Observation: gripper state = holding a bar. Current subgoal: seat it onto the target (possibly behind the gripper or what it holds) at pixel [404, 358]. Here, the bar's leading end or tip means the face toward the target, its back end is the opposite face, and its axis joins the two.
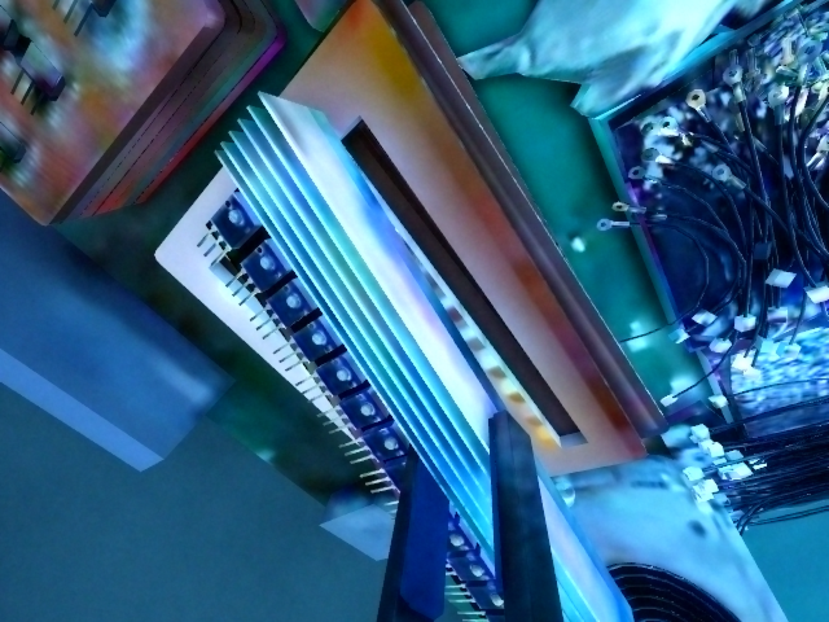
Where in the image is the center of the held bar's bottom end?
(423, 412)
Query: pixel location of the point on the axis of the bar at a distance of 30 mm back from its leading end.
(401, 455)
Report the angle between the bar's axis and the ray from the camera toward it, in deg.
42°
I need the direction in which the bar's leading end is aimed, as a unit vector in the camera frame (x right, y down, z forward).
[0.34, -0.34, 0.88]
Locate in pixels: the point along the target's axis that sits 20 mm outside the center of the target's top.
(397, 379)
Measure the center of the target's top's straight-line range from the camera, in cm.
22.0 cm
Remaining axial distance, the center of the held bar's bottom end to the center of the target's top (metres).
0.0534 m
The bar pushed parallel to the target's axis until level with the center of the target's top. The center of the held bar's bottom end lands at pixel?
(438, 345)
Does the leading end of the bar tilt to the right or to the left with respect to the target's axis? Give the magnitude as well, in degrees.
Right, 11°
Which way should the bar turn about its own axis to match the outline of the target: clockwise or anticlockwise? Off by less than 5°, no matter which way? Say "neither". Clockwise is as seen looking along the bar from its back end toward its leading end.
neither
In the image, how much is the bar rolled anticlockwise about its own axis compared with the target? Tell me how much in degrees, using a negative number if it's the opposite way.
0
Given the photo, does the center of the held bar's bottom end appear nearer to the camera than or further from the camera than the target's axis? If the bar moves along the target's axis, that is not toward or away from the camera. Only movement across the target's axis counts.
Nearer
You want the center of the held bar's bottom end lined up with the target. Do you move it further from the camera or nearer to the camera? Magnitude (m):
Further, 0.0187 m
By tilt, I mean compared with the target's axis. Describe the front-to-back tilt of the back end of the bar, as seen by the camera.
Leaning toward the camera
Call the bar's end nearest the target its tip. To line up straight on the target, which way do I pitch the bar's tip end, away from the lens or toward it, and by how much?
Toward the lens, 9°
